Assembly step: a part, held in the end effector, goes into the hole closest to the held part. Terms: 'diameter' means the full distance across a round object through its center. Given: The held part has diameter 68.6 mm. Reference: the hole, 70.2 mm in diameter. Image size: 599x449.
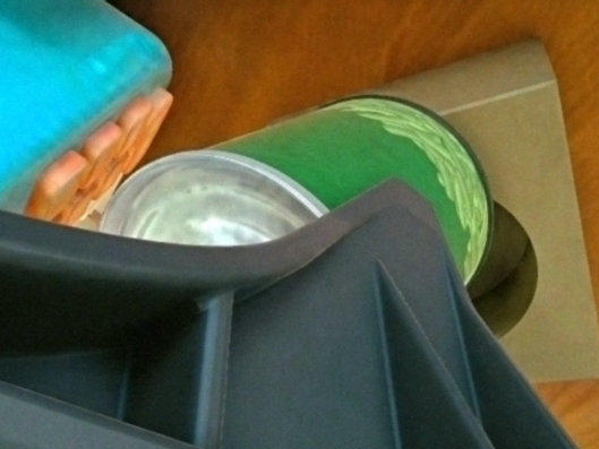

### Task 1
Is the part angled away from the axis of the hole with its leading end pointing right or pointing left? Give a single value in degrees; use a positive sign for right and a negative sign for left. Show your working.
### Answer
Leading end at (372, 213)
10 mm back along its center line: (358, 223)
If it were straight, that would be at (367, 229)
The difference has a component of 10.0 px left
At about 3.58 px/mm, that's 10.0 / 3.58 = 2.8 mm
Its rear end leans asin(2.8 / 10) = 16° that way, so its leading end points right
Answer: 16
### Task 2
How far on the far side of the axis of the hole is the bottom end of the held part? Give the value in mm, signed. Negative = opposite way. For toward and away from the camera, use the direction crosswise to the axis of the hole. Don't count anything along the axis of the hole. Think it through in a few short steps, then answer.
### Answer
Leading end at (372, 213), hole at (421, 276)
Gap along the axis ≈ 14.1 mm
Pushed straight in, it lands at (377, 192)
Its miss has a component of 76.8 px to the near side
Scale that way ≈ 2.69 px/mm
Offset = 76.8 / 2.69 = 28.6 mm
Answer: -28.6
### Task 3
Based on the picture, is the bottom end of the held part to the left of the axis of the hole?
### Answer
yes
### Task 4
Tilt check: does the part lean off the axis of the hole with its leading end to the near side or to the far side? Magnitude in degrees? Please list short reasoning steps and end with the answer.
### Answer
Leading end at (372, 213)
10 mm back along its center line: (358, 223)
If it were straight, that would be at (367, 229)
The difference has a component of 4.3 px to the near side
At about 3.08 px/mm, that's 4.3 / 3.08 = 1.4 mm
Its rear end leans asin(1.4 / 10) = 8° that way, so its leading end points to the far side
Answer: far side, 8°
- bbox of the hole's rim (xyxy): [317, 180, 537, 358]
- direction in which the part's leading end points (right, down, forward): [0.54, -0.35, 0.77]
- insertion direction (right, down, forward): [0.28, -0.54, 0.79]
